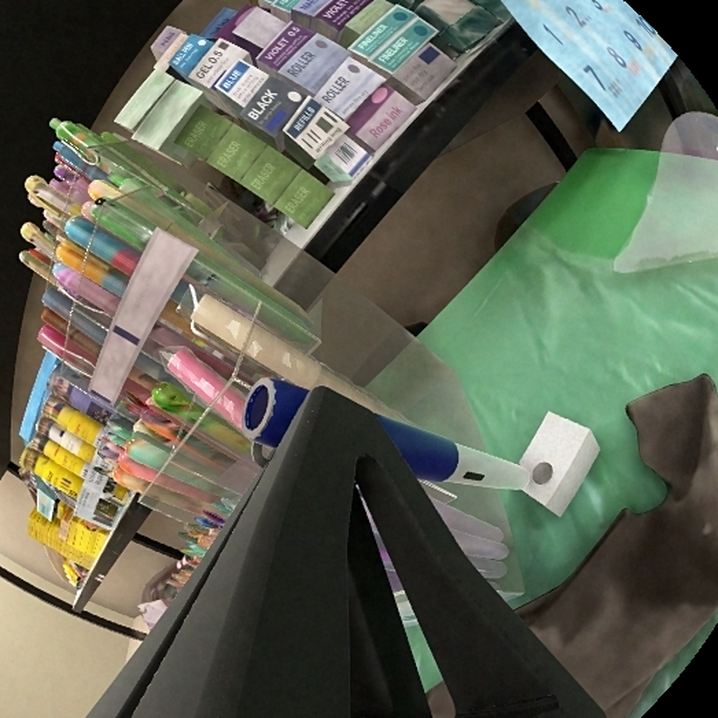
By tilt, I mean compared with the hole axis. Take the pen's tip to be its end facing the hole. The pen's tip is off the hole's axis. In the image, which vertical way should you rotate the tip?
Down
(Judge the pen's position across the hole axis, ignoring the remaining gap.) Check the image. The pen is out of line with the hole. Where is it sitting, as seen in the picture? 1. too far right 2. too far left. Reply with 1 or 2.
2
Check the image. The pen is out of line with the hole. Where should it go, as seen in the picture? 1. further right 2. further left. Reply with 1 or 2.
1
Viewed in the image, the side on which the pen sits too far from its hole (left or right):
Left
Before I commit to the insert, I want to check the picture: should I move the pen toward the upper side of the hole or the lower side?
Move it toward the upper side in the picture.
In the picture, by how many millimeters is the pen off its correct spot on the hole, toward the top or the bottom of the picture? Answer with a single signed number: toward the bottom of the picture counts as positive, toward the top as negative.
+4.9 mm
